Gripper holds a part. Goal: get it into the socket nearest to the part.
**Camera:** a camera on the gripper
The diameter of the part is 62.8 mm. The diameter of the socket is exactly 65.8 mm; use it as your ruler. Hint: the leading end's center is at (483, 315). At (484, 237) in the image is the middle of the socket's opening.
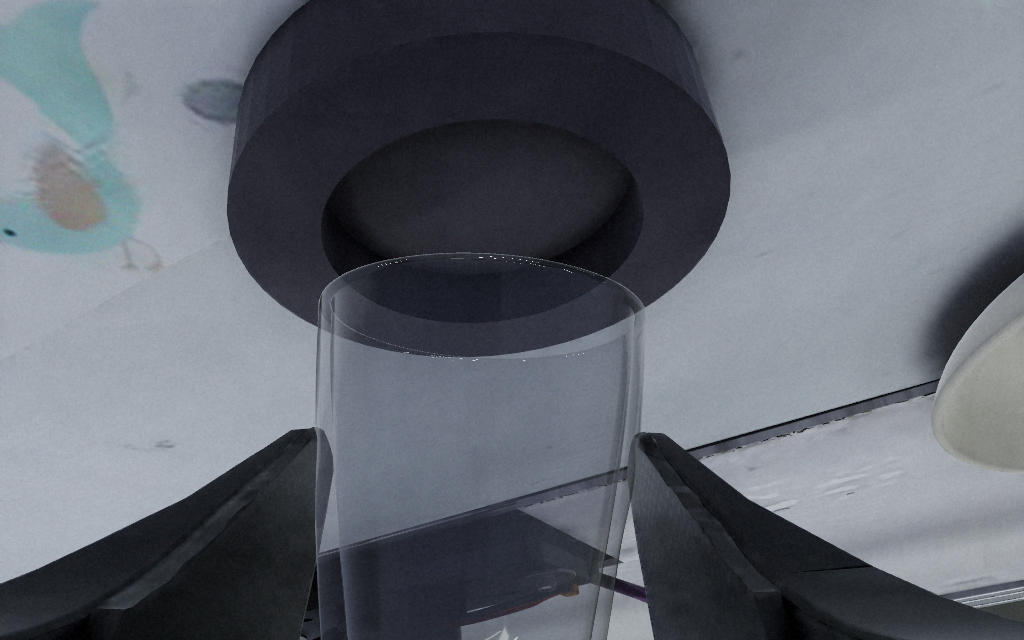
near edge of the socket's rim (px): (474, 119)
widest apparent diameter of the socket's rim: 323 px
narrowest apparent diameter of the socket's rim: 202 px

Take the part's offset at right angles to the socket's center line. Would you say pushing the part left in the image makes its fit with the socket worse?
Yes

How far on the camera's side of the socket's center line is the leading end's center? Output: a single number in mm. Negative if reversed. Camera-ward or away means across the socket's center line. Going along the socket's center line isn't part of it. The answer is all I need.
-0.9

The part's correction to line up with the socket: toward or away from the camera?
Toward
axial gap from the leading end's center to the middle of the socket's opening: 18.2 mm
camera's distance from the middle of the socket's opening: 16.8 cm
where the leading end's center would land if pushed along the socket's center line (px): (477, 241)
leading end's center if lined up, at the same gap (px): (491, 312)

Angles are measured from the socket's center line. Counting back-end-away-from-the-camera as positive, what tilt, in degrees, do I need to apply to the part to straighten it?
-13 degrees

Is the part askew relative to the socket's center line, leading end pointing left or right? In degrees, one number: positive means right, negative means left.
7

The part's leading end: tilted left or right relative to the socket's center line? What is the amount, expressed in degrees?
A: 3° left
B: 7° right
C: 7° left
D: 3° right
B
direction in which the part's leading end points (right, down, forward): [0.03, -0.95, 0.32]
